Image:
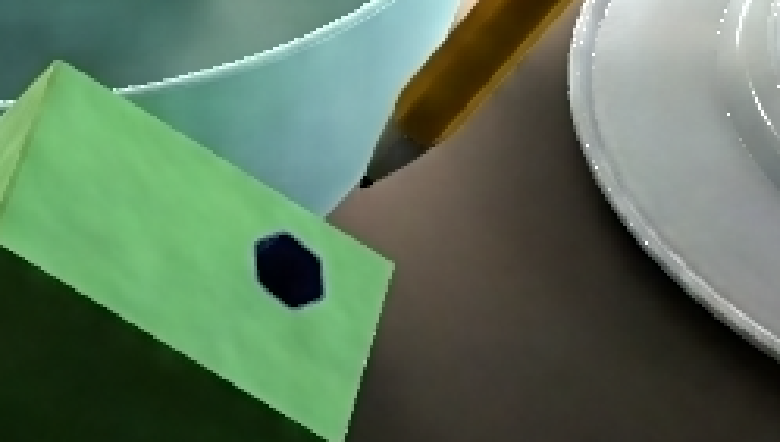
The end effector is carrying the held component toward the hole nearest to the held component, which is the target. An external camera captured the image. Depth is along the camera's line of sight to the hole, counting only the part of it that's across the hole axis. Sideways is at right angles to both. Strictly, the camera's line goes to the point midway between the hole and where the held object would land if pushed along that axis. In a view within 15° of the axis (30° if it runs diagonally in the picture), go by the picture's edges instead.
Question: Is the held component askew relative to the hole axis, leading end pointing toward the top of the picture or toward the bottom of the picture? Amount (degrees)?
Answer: 5° down
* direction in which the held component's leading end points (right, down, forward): [-0.43, 0.59, 0.69]
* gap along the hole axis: 0.0261 m
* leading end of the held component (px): x=361, y=187
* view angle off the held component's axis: 46°
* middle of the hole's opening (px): x=289, y=270
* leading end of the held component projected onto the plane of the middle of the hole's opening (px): x=242, y=291
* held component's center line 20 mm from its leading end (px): x=449, y=87
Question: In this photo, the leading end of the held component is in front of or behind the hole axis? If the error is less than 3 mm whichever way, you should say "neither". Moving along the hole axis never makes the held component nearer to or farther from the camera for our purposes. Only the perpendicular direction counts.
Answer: in front
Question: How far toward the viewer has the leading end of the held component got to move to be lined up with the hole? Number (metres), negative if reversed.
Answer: -0.0079
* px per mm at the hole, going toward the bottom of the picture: 8.5
